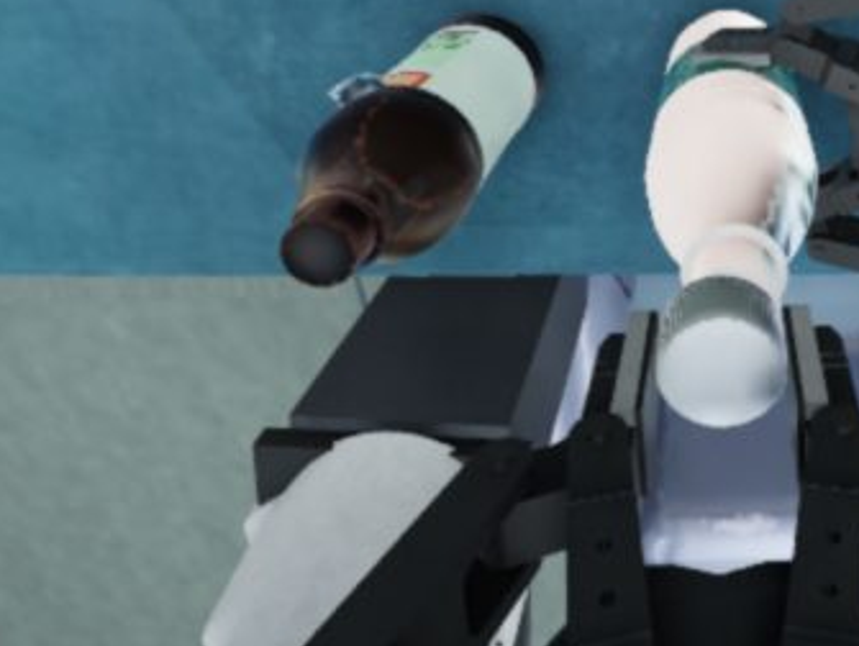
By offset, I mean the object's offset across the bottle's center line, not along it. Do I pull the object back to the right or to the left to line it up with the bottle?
right
